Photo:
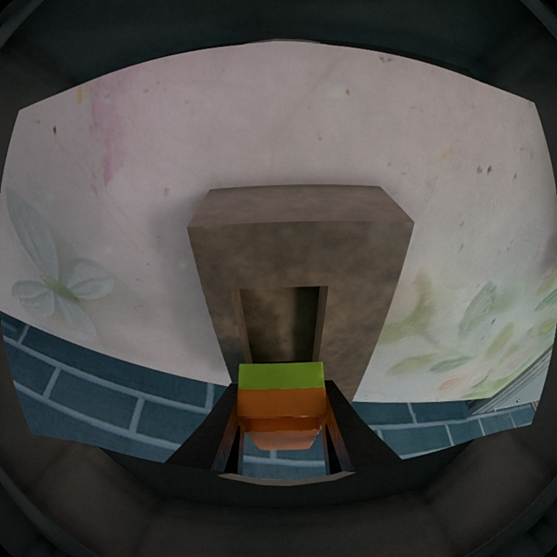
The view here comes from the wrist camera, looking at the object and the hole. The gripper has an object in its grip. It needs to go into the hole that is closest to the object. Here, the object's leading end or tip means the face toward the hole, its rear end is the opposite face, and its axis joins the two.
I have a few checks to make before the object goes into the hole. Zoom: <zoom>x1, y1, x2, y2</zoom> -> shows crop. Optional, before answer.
<zoom>180, 220, 420, 460</zoom>
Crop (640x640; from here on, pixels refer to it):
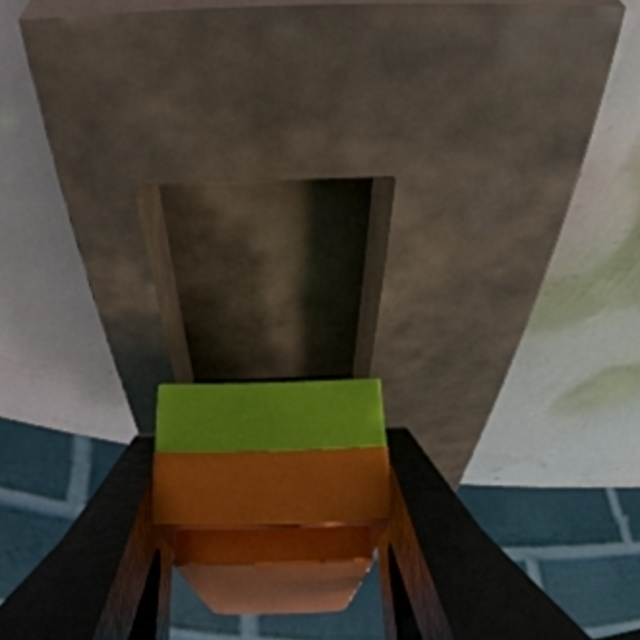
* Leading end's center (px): (273, 456)
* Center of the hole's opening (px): (271, 341)
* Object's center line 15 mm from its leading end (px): (275, 538)
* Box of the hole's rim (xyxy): [133, 175, 396, 442]
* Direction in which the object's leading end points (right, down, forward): [-0.01, -0.73, 0.69]
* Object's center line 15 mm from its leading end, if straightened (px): (275, 535)
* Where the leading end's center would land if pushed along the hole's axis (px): (273, 429)

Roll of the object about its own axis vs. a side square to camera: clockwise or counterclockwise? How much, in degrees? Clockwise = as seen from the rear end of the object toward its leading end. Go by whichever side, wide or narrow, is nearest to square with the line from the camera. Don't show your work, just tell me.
0.8 degrees counterclockwise

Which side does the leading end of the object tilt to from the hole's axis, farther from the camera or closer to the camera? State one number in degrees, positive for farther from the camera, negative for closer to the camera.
-7.9

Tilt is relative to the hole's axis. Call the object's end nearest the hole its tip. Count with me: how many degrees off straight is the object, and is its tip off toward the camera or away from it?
7.9 degrees, toward the camera.

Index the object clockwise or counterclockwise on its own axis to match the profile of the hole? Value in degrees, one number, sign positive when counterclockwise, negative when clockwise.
-0.3

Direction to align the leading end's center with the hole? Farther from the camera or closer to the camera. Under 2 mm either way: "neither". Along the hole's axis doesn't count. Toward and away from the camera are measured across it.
Closer

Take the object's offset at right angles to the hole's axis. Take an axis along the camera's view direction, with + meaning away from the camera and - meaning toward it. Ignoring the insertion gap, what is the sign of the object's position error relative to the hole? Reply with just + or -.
+

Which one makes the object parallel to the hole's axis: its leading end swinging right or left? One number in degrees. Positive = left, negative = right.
0.2
